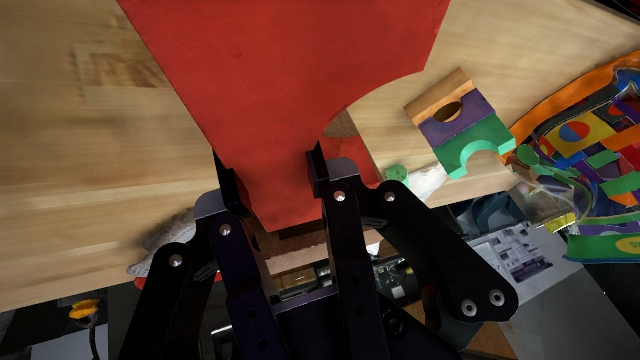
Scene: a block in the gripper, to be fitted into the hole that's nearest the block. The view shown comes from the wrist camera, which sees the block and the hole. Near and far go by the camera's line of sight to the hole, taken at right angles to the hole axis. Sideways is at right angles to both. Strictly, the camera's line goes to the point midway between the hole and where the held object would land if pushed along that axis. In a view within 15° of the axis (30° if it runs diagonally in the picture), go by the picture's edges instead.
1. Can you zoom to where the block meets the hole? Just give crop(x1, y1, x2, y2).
crop(140, 0, 490, 350)
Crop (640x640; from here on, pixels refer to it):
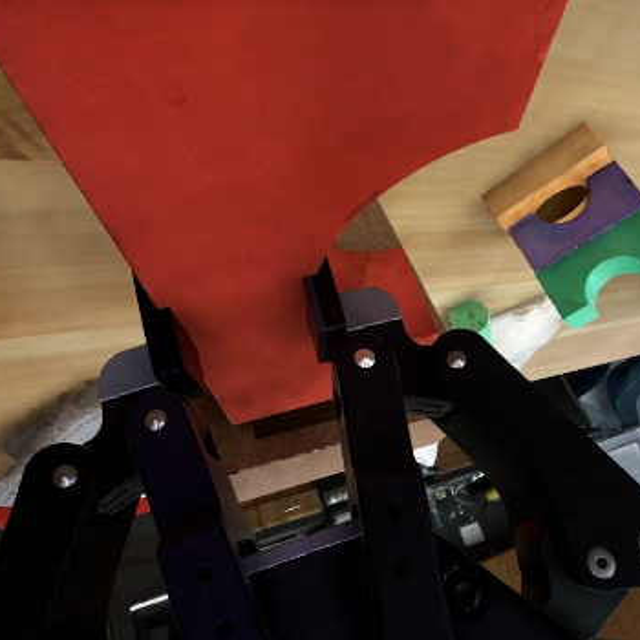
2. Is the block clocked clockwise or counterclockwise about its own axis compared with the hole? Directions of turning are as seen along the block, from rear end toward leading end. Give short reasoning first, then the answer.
Across its leading end, its midline runs from [224, 381] to [407, 334]
Matched to the hole, that would run from [225, 387] to [404, 328]
So it's rolled about 4° clockwise
So: Clockwise
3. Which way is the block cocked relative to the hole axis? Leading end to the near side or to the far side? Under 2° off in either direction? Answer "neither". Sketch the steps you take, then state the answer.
Leading end at [317, 357]
50 mm back along its center line: [311, 288]
If it were straight, that would be at [355, 278]
The difference has a component of 24.6 px to the near side
At about 2.52 px/mm, that's 24.6 / 2.52 = 9.8 mm
Its rear end leans asin(9.8 / 50) = 11° that way, so its leading end points to the far side
So: Far side
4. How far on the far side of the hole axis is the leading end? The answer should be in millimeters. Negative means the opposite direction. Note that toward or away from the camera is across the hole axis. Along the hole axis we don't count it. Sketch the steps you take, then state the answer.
Leading end at [317, 357], hole at [331, 374]
Gap along the axis ≈ 13.1 mm
Pushed straight in, it lands at [310, 372]
Its miss has a component of 8.9 px to the near side
Scale that way ≈ 2.1 px/mm
Offset = 8.9 / 2.1 = 4.2 mm
So: -4.2
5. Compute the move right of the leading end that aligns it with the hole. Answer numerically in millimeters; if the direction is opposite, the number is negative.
+8.1
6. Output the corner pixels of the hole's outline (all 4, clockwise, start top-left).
[230, 350], [392, 321], [427, 396], [256, 439]
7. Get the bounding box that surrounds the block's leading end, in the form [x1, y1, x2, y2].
[216, 296, 423, 426]
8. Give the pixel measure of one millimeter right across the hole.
2.4
